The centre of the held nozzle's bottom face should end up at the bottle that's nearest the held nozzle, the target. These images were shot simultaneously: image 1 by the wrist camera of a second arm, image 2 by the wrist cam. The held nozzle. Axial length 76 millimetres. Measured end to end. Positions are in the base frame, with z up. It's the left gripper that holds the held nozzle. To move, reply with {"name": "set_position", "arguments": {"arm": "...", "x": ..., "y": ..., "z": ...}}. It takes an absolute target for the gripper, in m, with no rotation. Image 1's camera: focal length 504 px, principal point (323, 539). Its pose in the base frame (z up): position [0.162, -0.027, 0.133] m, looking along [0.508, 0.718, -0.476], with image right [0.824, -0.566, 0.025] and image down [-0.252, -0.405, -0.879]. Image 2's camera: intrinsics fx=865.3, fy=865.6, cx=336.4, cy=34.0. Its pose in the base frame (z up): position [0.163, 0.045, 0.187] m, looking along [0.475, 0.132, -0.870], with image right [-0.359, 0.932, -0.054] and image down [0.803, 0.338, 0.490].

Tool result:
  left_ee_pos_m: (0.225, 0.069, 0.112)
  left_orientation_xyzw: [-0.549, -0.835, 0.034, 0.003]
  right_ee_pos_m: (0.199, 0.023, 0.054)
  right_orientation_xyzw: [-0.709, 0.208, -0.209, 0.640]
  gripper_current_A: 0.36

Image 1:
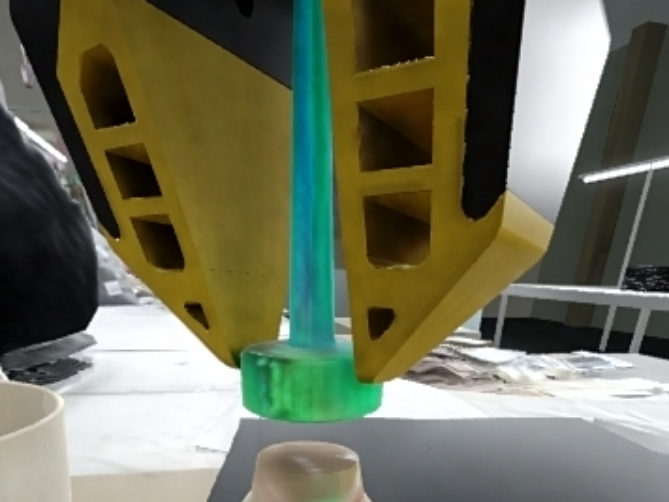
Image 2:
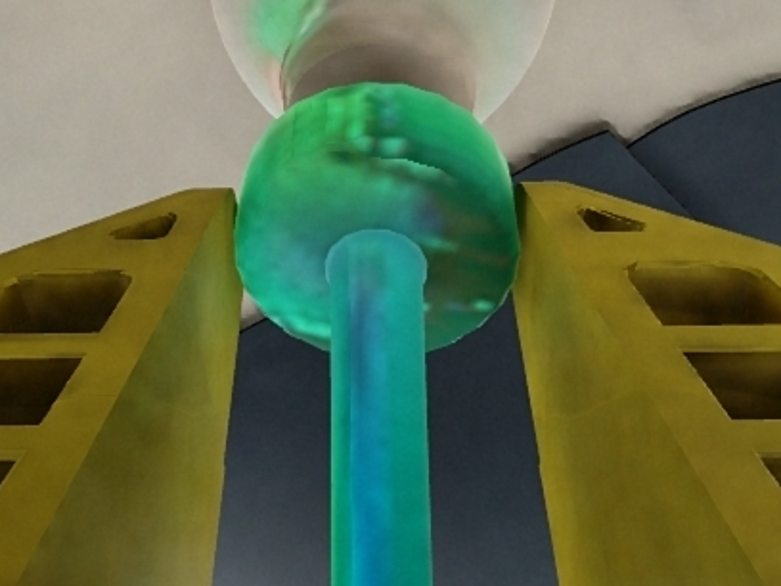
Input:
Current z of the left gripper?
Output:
0.112
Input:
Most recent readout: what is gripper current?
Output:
0.36 A
